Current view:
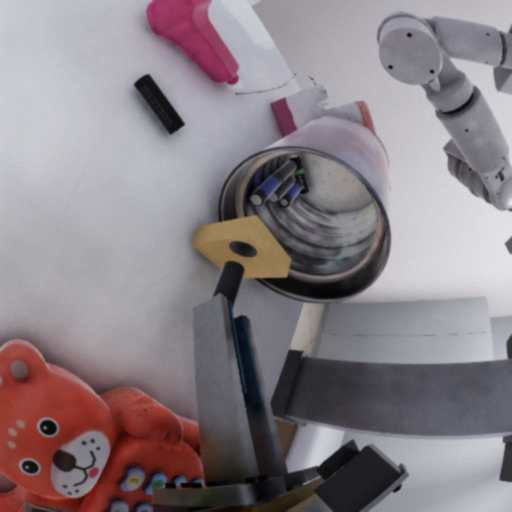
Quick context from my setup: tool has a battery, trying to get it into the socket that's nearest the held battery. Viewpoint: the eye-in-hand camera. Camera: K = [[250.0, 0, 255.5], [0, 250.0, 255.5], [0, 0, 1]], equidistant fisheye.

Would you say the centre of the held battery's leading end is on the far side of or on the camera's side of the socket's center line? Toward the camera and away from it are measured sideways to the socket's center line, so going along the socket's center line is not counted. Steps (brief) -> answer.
Leading end at (234, 265), socket at (243, 249)
Gap along the axis ≈ 9.1 mm
Pushed straight in, it lands at (238, 253)
Its miss has a component of 5.4 px away from the camera
Scale that way ≈ 0.71 px/mm
Offset = 5.4 / 0.71 = 7.6 mm
Answer: far side
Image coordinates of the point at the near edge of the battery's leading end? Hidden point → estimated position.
(236, 260)
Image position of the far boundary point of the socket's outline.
(241, 254)
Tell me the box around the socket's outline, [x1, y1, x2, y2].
[231, 242, 254, 256]
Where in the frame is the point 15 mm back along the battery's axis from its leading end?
(228, 284)
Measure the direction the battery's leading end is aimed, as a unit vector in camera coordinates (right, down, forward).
[0.23, -0.77, 0.59]
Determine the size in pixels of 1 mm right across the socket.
1.6
